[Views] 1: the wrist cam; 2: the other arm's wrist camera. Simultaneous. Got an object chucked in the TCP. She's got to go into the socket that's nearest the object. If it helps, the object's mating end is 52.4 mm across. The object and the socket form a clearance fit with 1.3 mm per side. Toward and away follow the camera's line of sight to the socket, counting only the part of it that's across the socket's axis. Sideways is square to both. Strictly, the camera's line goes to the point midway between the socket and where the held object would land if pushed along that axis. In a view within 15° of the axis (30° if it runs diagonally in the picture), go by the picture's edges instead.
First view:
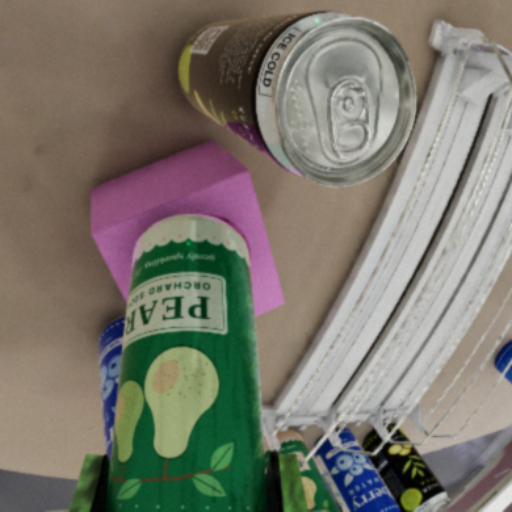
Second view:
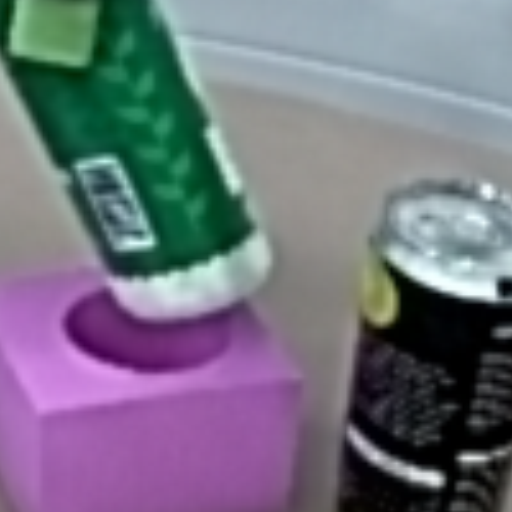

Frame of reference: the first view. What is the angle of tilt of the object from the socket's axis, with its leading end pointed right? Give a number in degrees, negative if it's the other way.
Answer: 20
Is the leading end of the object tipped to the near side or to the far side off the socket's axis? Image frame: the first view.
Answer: near side
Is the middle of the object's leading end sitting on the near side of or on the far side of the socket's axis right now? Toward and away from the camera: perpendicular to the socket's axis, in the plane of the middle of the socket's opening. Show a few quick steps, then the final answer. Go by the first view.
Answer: The first view: leading end at x=191, y=247, socket at x=199, y=263
The second view: leading end at x=199, y=290, socket at x=148, y=327
Let g be the gap along the axis, d the offset away from the first view's camera, and s the offset to the right in the first view
s ≈ -0.2 mm
In the first view it looks -8.5 mm out along the axis: 0.55 g + 0.84 d = -8.5
In the second view it looks 14.3 mm out along the axis: 0.82 g - 0.24 d - 0.51 s = 14.3
Solving: g = 12.0 mm, d = -18.0 mm
Answer: near side
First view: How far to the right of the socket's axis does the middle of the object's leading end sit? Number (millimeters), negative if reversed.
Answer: -0.2
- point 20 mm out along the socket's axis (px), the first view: x=209, y=284
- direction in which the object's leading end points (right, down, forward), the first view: [0.04, -0.69, 0.72]
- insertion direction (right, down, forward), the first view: [-0.18, -0.35, 0.92]
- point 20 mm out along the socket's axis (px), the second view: x=149, y=279
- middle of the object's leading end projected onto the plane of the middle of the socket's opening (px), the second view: x=198, y=318
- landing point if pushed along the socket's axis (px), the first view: x=185, y=236
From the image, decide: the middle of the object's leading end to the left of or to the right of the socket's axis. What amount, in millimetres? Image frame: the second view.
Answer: 16.1 mm right
